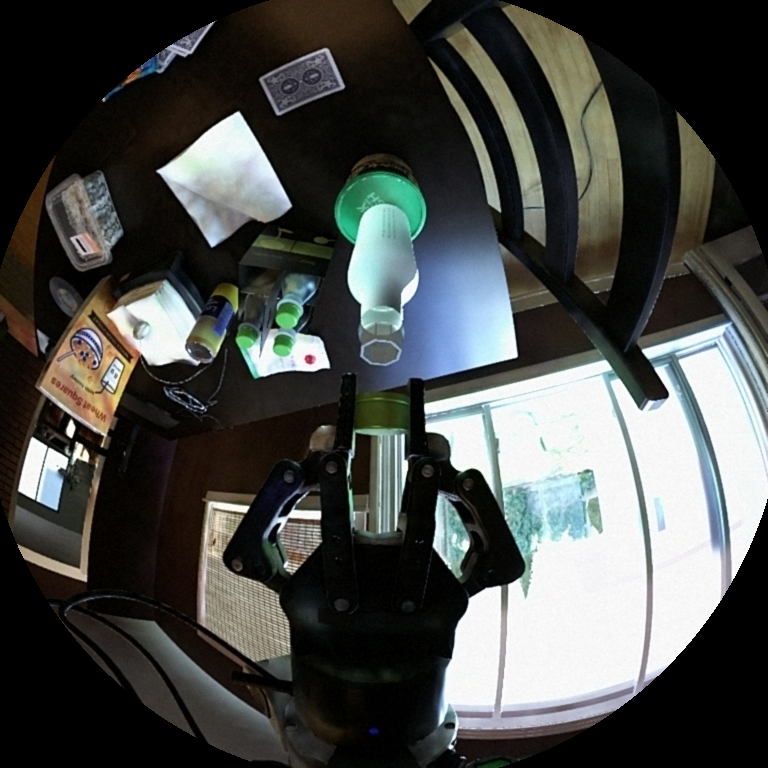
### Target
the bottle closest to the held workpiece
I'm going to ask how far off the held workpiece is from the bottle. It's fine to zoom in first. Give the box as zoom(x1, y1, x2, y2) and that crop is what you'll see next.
zoom(330, 320, 470, 460)
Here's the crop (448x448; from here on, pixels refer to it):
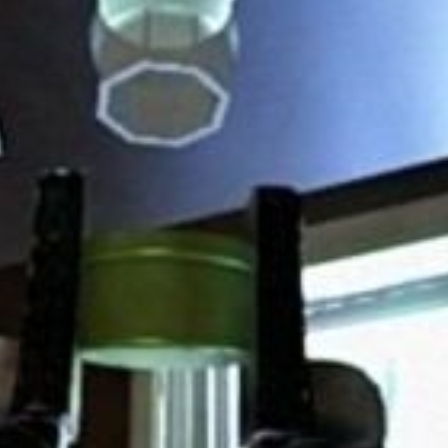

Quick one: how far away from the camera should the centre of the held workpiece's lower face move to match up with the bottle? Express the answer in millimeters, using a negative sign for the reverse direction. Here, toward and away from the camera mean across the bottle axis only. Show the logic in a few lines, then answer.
Leading end at [167, 252], bottle at [162, 106]
Gap along the axis ≈ 26.8 mm
Pushed straight on, it lands at [170, 112]
Its miss has a component of 5.2 px away from the camera
Scale that way ≈ 3.81 px/mm
Offset = 5.2 / 3.81 = 1.4 mm
Answer: -1.4

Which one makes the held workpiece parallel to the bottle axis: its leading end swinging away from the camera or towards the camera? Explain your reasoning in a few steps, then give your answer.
If it were straight, the held workpiece would be seen about 60° from end-on
It's seen about 77° from end-on
Its rear end leans 77 - 60 = 17° away from the camera, so its leading end points towards the camera
Answer: Away
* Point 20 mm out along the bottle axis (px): [159, 209]
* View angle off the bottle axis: 51 degrees
